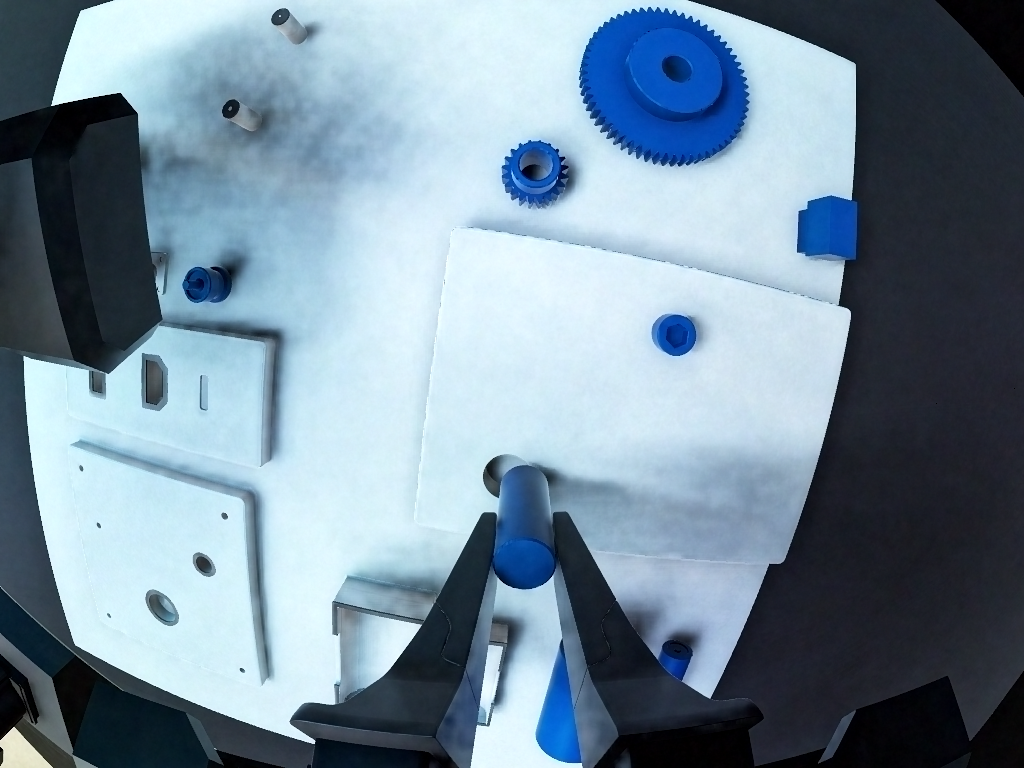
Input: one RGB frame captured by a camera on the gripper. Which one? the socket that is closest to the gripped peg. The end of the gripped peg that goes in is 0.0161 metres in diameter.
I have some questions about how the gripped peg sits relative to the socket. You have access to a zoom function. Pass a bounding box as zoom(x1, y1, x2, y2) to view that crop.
zoom(420, 400, 620, 600)
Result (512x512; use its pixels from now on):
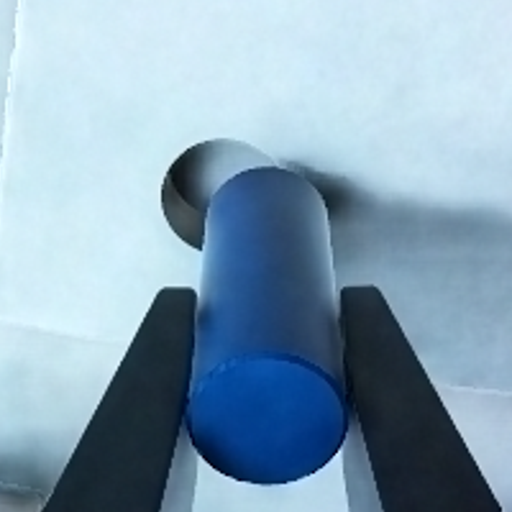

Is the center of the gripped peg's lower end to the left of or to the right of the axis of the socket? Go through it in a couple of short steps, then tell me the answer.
Leading end at (266, 221), socket at (223, 198)
Gap along the axis ≈ 3.7 mm
Pushed straight in, it lands at (266, 210)
Its miss has a component of 42.8 px right
Scale that way ≈ 7.4 px/mm
Offset = 42.8 / 7.4 = 5.8 mm
=> right

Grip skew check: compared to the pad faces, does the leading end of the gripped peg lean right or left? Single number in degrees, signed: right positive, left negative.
0

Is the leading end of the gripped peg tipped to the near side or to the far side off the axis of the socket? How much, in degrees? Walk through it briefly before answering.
Leading end at (266, 221)
30 mm back along its center line: (268, 329)
If it were straight, that would be at (269, 321)
The difference has a component of 8.6 px to the far side
At about 7.93 px/mm, that's 8.6 / 7.93 = 1.1 mm
Its tail end leans asin(1.1 / 30) = 2° that way, so its leading end points to the near side
=> 2 degrees to the near side

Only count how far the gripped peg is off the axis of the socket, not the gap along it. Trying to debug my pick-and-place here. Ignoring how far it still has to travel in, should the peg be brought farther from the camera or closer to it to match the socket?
Closer

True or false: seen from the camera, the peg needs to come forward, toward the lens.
True

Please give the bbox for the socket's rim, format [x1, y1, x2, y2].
[161, 139, 286, 254]

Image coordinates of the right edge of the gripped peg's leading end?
(327, 221)

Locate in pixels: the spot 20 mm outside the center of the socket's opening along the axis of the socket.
(220, 257)

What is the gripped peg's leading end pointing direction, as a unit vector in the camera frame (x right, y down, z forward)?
[0.02, -0.22, 0.98]

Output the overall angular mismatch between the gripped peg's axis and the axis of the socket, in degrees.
2
